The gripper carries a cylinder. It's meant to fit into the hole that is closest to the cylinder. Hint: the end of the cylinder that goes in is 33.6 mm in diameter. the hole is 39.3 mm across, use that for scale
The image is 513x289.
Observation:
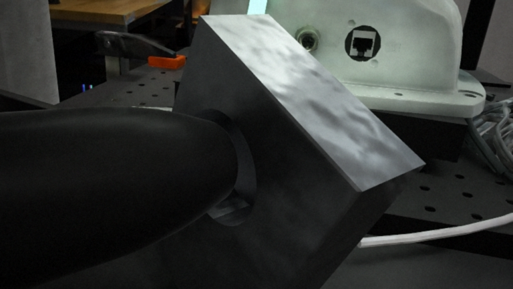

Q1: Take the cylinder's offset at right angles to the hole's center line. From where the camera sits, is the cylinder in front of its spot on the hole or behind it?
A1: in front
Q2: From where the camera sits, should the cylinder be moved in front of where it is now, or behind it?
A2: behind
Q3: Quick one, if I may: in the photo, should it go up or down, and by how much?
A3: Down, 2.5 mm
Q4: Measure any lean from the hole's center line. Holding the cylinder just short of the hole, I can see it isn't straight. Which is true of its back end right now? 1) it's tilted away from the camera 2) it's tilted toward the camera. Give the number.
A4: 2
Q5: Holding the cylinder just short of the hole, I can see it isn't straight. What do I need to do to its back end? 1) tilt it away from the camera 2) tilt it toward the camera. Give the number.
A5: 1
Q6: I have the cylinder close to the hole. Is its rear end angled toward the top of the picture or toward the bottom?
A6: Top
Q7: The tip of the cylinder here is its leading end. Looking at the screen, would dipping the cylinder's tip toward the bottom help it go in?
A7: No
